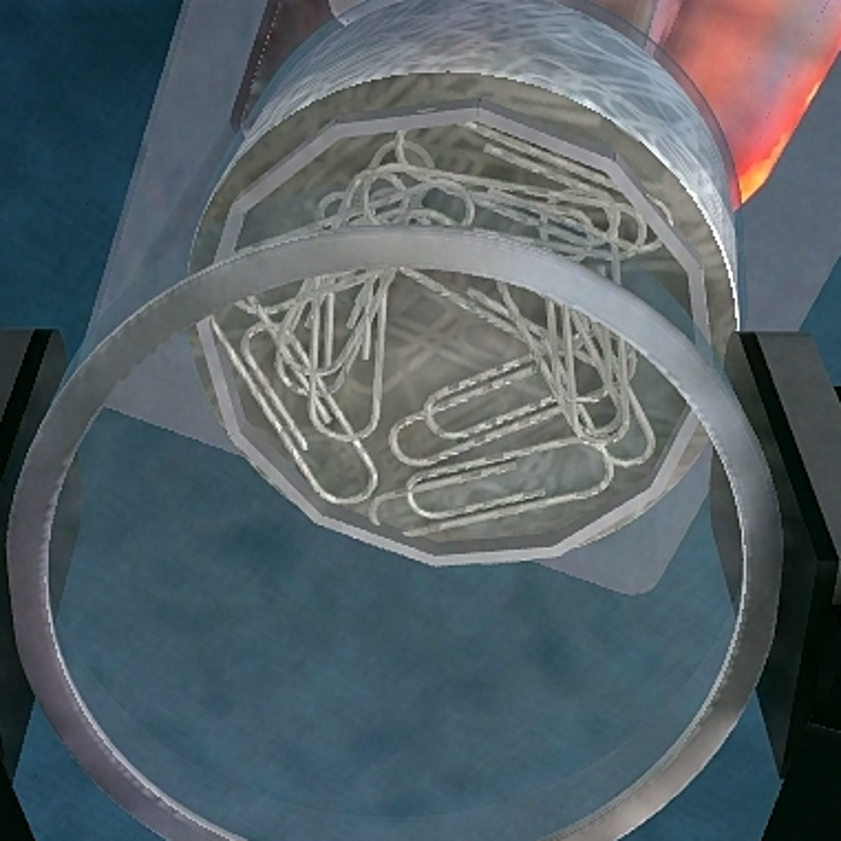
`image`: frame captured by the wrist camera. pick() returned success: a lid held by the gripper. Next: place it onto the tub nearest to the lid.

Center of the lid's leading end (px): (399, 528)
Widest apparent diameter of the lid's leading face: 719 px
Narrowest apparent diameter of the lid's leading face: 632 px
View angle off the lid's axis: 28 degrees
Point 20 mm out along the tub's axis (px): (427, 457)
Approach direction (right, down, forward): [0.10, -0.52, 0.85]
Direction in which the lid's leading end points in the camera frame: [-0.06, -0.43, 0.90]
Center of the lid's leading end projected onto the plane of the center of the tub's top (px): (451, 331)
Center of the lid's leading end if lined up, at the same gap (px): (403, 555)

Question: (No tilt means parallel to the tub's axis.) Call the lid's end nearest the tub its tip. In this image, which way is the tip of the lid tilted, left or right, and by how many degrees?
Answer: Left, 7 degrees

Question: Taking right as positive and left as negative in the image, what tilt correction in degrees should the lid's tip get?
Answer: 7°

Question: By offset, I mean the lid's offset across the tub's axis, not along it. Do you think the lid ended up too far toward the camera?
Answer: Yes

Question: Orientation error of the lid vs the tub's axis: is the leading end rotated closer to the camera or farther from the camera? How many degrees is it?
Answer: Farther, 8 degrees
